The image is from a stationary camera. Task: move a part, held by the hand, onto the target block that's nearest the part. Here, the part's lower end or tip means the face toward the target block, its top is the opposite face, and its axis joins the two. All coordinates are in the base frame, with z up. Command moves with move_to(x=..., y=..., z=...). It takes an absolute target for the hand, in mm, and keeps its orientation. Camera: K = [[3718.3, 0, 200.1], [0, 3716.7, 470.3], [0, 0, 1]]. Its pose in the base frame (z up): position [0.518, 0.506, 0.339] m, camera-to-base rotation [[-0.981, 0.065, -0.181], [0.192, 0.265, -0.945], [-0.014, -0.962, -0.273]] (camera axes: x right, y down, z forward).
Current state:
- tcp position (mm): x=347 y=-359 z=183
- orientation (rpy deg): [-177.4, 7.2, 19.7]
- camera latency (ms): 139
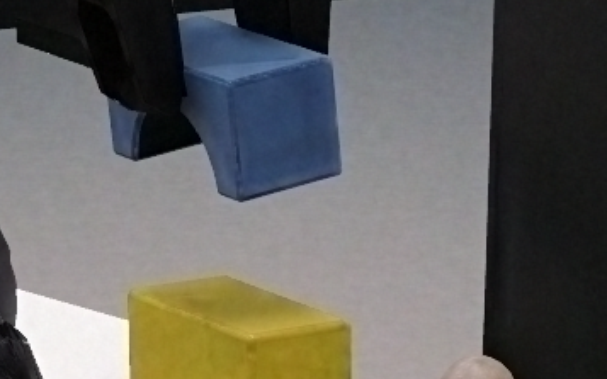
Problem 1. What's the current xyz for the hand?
x=347 y=-359 z=183

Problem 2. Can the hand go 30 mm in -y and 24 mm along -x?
move_to(x=323, y=-389, z=183)
